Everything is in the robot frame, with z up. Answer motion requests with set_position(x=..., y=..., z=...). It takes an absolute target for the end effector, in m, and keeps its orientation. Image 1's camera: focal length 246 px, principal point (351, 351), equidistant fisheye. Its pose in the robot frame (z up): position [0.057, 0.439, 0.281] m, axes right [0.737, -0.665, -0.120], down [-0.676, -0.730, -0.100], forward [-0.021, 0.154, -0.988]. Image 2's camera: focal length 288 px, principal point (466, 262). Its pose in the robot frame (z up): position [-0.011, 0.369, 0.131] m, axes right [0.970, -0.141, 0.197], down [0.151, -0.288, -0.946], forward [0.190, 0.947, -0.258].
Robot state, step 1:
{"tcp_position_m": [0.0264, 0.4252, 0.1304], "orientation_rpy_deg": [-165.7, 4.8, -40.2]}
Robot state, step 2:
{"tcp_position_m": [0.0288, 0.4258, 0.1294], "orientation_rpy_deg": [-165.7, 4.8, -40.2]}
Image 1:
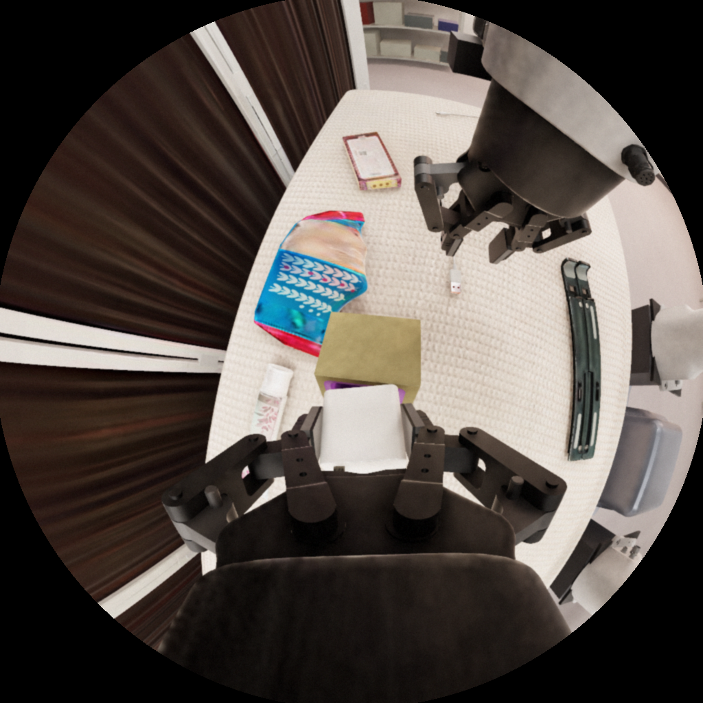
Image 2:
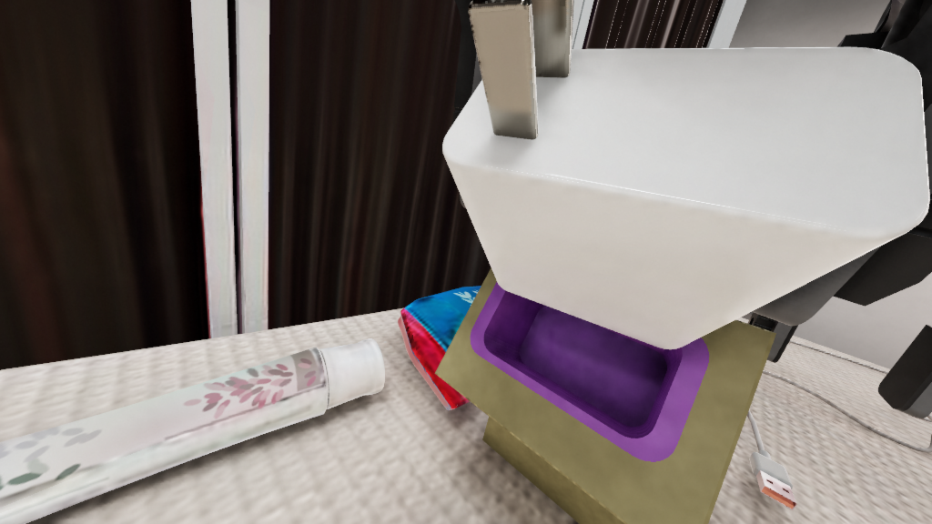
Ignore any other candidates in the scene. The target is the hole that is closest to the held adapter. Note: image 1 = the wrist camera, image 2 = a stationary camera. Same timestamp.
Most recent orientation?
[-165.7, 4.8, -40.2]
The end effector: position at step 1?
[0.0264, 0.4252, 0.1304]
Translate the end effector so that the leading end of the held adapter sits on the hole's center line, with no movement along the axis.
set_position(x=0.0220, y=0.4199, z=0.1129)
